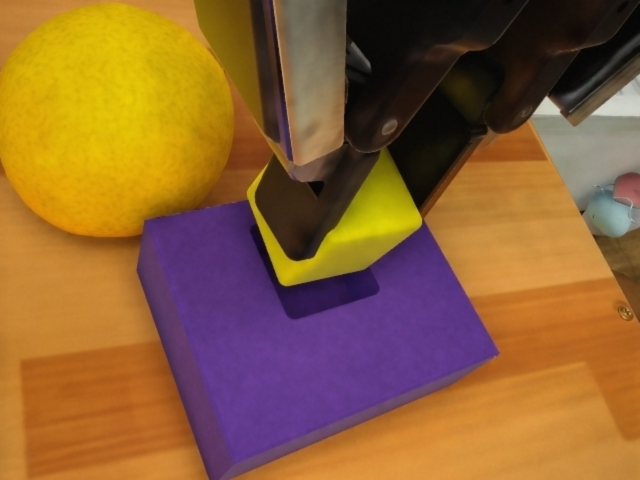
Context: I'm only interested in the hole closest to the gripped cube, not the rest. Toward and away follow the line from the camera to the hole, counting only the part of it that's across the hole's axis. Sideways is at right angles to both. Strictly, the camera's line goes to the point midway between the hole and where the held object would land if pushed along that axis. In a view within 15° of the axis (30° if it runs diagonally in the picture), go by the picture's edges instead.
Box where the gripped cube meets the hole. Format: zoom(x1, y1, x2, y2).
zoom(200, 140, 450, 390)
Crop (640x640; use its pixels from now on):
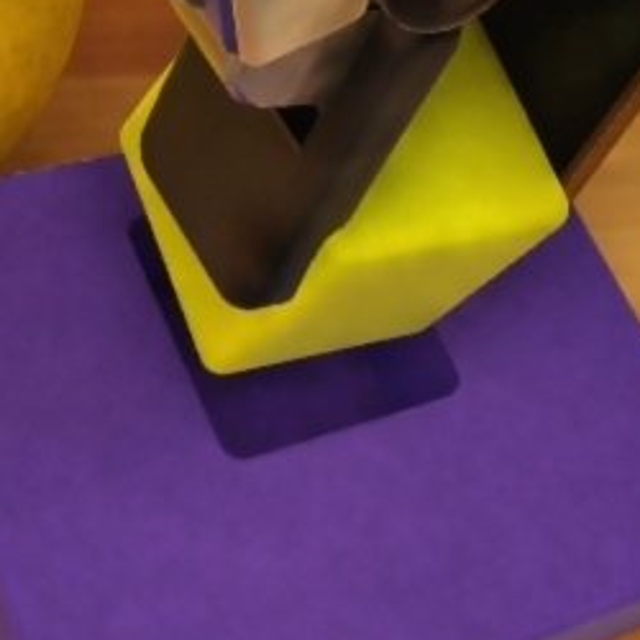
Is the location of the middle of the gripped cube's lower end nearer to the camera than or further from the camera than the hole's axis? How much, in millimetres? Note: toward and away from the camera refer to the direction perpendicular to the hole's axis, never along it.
further, 1.4 mm
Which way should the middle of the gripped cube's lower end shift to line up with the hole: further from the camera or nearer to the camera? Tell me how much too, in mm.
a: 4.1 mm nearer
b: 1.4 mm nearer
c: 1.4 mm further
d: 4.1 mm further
b
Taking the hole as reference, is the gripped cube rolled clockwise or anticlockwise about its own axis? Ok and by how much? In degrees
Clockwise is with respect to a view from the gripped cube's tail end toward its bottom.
0°
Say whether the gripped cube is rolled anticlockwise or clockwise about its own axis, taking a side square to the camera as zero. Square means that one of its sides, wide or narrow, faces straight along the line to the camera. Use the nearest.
clockwise
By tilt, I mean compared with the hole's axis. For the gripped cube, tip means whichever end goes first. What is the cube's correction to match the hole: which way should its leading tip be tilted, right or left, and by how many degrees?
Right, 10 degrees
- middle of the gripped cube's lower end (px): (269, 236)
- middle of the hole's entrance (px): (295, 306)
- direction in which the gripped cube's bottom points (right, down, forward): [-0.47, 0.44, 0.77]
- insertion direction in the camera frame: [-0.32, 0.51, 0.80]
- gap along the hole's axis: 6.7 mm
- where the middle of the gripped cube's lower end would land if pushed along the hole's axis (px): (252, 267)
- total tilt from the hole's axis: 10°
